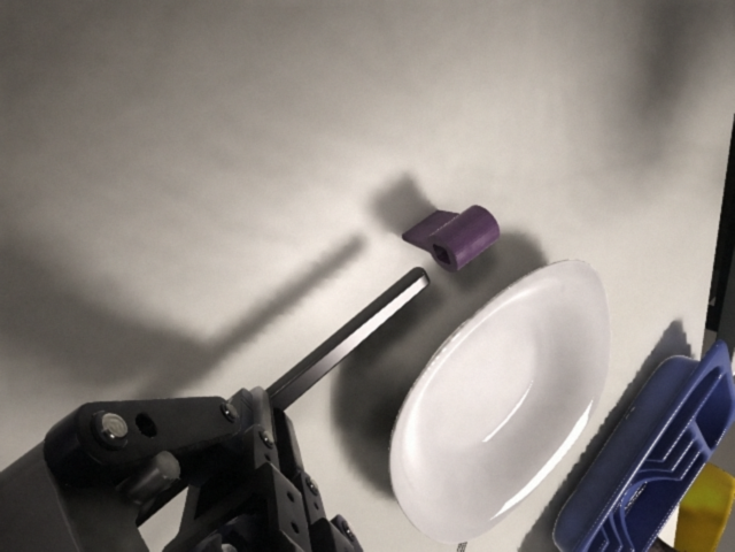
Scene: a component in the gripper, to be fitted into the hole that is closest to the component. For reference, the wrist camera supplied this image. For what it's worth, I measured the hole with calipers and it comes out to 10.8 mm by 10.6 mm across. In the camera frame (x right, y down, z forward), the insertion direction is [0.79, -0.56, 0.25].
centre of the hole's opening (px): x=441, y=254
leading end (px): x=425, y=272
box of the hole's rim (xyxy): [431, 243, 451, 265]
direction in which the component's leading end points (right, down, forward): [0.76, -0.61, 0.21]
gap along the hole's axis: 11.3 mm
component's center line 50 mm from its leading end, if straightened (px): x=345, y=332
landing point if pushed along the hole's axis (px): x=441, y=260

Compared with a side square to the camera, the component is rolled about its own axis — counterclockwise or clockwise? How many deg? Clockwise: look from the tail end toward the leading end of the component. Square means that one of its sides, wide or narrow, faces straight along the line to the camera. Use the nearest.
Hard to tell from this view: probably between 50.0° clockwise and 22.0° clockwise. I'd look again from closer, or from another side.

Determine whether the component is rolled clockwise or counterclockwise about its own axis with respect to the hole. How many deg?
Can't tell exactly from this view: somewhere between 5.0° clockwise and 24.0° counterclockwise. A closer look or another angle would help.

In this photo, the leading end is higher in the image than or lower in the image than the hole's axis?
lower

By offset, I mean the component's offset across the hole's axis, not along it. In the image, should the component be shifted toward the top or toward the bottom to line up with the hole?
Toward the top

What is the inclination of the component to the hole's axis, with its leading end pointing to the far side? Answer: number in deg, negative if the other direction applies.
-2.5

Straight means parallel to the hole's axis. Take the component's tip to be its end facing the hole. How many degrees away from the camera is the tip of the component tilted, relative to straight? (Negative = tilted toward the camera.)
-2.5°

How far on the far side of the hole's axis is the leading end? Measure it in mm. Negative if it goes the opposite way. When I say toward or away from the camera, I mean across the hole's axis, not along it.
4.2

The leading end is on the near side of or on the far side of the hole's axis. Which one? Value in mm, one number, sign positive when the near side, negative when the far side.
-4.2

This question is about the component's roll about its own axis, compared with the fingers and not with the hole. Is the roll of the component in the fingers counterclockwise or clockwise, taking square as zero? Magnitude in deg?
Unclear from this view: somewhere between 33.0° clockwise and 5.0° clockwise. I'd look again from closer, or from another side.
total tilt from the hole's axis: 3.9°
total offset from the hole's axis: 5.0 mm
